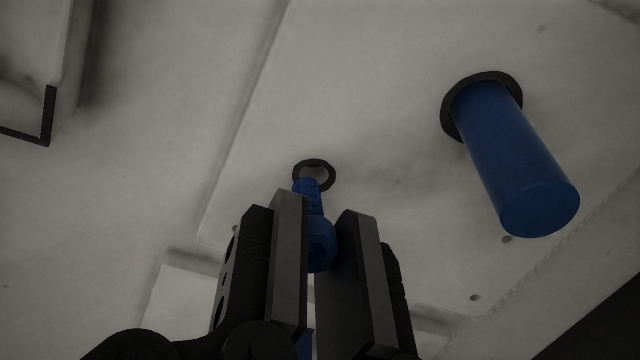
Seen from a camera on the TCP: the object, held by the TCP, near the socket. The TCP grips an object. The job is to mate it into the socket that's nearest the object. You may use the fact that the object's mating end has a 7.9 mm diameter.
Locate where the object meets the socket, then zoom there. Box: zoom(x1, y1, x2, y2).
zoom(240, 150, 380, 290)
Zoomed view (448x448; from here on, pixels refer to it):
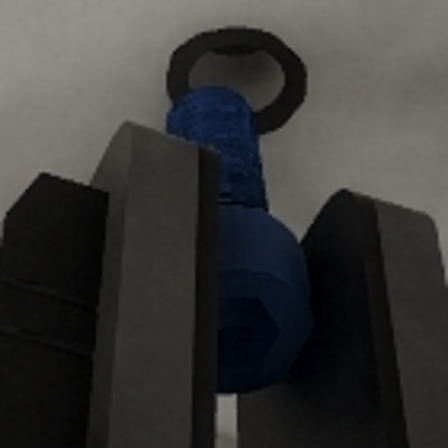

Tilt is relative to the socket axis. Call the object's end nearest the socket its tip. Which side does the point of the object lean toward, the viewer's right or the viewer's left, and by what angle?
The viewer's left, 3°

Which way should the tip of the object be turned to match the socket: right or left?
Right

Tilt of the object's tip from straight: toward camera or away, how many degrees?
Away, 5°

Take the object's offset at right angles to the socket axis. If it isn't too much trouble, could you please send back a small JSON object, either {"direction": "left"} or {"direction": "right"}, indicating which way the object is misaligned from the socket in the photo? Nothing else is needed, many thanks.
{"direction": "left"}

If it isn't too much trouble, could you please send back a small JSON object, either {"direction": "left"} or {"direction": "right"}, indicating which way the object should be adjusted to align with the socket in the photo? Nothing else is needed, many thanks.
{"direction": "right"}

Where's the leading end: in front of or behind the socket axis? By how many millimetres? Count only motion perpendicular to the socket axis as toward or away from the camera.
0.0 mm
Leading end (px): [210, 124]
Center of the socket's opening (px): [236, 83]
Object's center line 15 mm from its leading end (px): [220, 228]
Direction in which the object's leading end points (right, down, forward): [-0.08, -0.54, 0.84]
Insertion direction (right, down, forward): [-0.03, -0.62, 0.79]
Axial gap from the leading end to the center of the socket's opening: 5.8 mm
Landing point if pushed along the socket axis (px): [209, 83]
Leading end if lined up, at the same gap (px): [237, 124]
